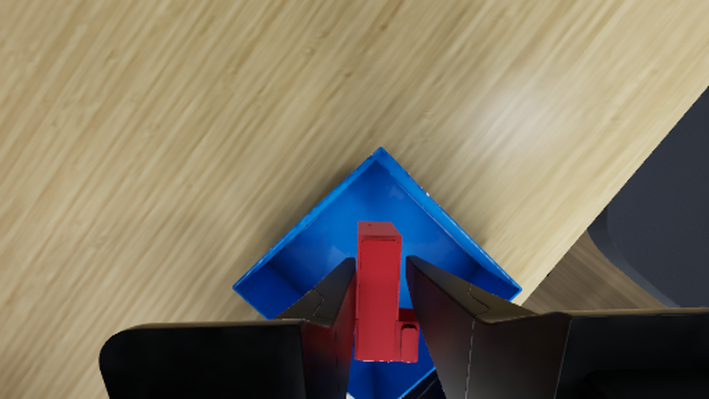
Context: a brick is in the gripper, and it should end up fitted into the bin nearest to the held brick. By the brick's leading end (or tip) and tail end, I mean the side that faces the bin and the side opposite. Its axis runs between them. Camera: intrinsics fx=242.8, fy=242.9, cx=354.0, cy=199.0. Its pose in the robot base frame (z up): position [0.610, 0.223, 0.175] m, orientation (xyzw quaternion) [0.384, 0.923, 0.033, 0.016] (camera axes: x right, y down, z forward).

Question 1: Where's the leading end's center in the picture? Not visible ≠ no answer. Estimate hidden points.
(372, 270)

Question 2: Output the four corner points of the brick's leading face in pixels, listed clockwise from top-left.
(358, 220), (391, 222), (387, 317), (355, 316)

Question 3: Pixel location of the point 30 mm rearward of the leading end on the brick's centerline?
(377, 301)

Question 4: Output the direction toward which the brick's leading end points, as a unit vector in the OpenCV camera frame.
[0.01, -0.09, 1.00]

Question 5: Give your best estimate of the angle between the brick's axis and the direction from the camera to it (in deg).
21°

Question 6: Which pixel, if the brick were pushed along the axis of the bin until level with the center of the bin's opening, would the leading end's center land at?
(371, 263)

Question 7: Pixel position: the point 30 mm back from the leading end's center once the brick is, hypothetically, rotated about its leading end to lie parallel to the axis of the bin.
(378, 300)

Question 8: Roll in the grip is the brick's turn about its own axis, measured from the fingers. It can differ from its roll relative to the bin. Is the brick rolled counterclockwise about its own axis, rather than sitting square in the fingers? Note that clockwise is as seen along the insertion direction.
No

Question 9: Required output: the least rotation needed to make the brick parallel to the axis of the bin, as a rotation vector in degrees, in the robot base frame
[0, -1, 0]

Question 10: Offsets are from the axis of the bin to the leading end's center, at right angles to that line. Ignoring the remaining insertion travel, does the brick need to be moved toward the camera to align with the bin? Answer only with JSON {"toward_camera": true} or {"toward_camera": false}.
{"toward_camera": false}

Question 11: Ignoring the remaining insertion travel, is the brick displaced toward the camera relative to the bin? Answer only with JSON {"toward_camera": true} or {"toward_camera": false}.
{"toward_camera": true}

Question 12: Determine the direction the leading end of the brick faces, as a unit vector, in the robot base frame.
[-0.02, 0.00, -1.00]

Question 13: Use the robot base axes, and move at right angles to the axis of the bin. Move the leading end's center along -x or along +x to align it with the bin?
+x

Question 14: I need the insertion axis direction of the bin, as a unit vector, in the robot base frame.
[0.00, 0.00, -1.00]

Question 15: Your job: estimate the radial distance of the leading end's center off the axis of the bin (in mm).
14.2 mm
